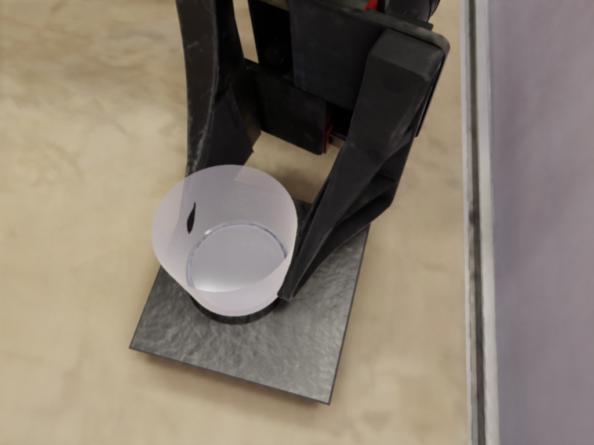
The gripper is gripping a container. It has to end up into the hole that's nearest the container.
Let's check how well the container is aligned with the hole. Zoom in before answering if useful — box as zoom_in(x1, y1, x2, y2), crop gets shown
zoom_in(150, 200, 330, 380)
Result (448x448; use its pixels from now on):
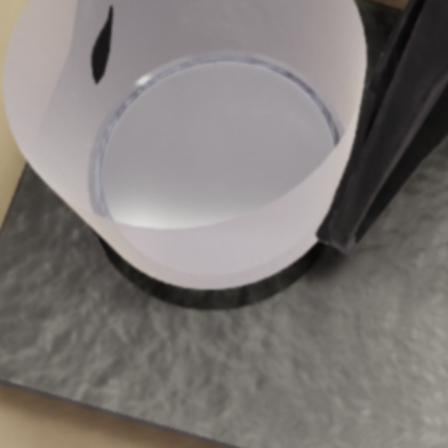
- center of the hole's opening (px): (216, 177)
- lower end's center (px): (219, 165)
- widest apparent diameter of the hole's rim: 264 px
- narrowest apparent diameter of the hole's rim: 255 px
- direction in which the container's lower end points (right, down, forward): [0.00, 0.49, 0.87]
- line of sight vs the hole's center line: 11°
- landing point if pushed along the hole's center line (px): (219, 175)
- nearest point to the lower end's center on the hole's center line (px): (216, 167)
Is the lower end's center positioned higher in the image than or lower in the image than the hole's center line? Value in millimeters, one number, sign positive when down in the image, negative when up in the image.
-0.4
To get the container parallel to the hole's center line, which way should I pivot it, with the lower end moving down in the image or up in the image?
up
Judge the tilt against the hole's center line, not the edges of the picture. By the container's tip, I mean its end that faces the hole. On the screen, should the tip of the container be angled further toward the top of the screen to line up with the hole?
Yes
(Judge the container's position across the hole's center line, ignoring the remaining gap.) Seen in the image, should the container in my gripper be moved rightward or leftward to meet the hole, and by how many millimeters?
Leftward, 0.6 mm
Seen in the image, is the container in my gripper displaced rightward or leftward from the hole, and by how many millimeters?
Rightward, 0.6 mm
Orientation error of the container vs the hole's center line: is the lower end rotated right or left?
right
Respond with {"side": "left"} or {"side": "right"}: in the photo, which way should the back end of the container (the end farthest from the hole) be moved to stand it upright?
{"side": "right"}
